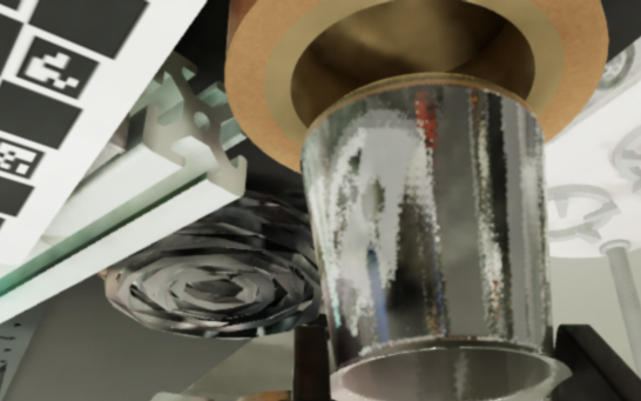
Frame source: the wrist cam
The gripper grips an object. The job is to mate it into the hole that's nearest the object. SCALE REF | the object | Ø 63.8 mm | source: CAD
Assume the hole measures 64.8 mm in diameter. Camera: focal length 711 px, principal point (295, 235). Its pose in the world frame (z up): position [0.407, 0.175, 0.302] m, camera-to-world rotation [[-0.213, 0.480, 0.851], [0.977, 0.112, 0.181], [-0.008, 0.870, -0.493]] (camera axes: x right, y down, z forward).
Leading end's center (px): (417, 139)
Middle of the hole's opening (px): (410, 90)
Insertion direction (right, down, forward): [0.01, -0.87, 0.49]
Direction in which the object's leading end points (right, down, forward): [0.01, -0.89, 0.46]
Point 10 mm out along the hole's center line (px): (413, 119)
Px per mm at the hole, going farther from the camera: 2.4
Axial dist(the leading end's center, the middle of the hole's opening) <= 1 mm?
No
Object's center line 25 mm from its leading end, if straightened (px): (424, 218)
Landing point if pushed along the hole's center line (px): (414, 107)
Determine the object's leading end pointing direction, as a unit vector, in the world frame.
[-0.03, -0.01, -1.00]
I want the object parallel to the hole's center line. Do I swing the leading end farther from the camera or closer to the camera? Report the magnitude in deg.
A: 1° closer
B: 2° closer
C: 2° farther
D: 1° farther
C
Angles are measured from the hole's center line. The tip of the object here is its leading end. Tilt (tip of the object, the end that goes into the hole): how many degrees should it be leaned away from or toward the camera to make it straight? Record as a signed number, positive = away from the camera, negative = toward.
2°
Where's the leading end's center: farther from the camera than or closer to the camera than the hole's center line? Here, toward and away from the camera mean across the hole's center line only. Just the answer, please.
Farther
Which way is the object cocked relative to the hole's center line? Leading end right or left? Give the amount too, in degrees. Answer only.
0°
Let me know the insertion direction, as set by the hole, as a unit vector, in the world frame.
[0.00, 0.00, -1.00]
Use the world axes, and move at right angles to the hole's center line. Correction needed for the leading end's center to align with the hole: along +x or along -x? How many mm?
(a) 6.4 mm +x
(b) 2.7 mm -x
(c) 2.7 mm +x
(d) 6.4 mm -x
d
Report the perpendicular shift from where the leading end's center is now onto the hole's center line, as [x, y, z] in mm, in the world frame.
[-6.4, -3.5, 0.0]
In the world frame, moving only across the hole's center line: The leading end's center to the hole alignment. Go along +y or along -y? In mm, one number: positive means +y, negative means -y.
-3.5
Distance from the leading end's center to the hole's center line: 7.3 mm
